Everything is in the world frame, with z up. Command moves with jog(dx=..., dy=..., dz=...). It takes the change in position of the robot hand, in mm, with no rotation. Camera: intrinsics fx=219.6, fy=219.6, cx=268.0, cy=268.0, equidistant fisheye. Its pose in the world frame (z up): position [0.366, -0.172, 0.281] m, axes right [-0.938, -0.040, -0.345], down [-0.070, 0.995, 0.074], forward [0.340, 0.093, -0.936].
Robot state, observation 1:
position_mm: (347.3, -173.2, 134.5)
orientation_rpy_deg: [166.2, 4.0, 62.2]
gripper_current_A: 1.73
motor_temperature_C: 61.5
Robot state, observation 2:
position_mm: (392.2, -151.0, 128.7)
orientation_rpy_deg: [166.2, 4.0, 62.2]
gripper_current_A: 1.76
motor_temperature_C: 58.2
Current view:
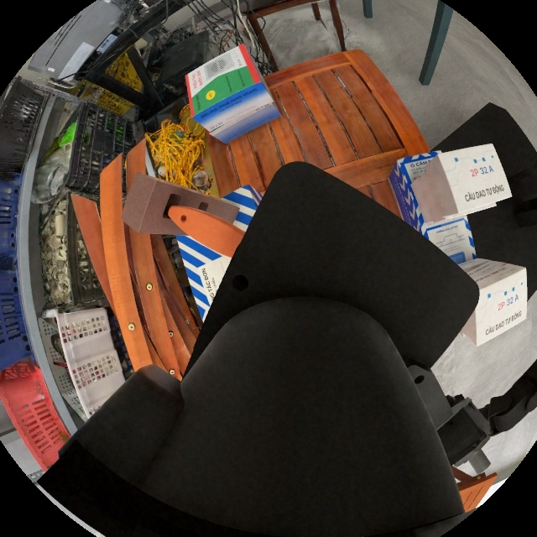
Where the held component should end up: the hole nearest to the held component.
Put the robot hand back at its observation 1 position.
jog(dx=-44.9, dy=-22.2, dz=5.8)

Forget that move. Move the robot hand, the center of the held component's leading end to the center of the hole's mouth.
jog(dx=1.5, dy=-3.0, dz=-2.7)

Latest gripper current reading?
1.76 A

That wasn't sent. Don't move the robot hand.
jog(dx=0.0, dy=0.0, dz=0.0)
